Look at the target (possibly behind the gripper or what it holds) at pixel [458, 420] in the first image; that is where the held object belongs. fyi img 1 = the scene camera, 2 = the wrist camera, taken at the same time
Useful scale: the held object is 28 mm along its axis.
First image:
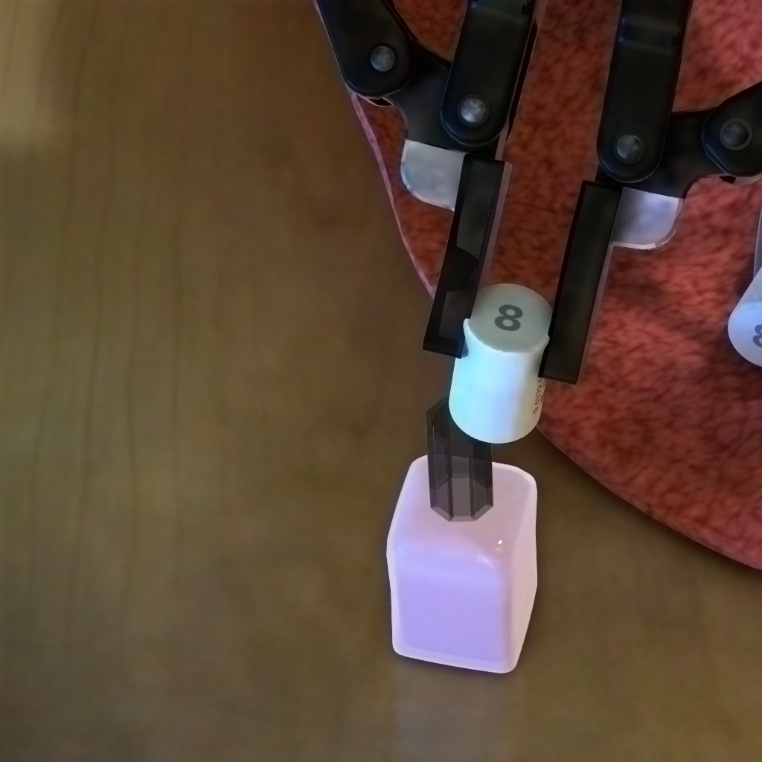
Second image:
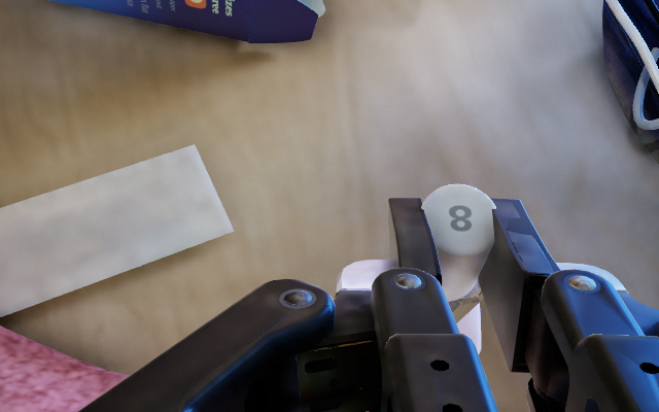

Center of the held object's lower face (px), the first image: [494, 406]
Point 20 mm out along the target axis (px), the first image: [455, 351]
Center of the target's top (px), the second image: [464, 279]
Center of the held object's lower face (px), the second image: [442, 267]
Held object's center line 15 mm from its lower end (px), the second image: [451, 242]
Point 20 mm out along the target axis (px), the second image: [489, 252]
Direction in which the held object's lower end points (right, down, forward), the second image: [-0.01, 0.45, 0.89]
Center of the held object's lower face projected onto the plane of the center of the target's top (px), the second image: [435, 275]
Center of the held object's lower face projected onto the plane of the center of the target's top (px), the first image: [495, 428]
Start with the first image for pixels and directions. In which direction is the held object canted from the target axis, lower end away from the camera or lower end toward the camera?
Away
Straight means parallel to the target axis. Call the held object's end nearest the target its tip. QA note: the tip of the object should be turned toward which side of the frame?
Right
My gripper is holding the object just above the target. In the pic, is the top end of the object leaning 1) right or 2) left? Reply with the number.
1
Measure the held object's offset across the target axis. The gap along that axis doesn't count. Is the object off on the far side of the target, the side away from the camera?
No
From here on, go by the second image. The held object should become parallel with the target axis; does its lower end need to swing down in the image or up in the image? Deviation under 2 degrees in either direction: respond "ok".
Up
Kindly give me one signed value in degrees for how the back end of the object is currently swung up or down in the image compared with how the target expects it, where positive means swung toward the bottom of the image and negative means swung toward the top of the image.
-3.1°
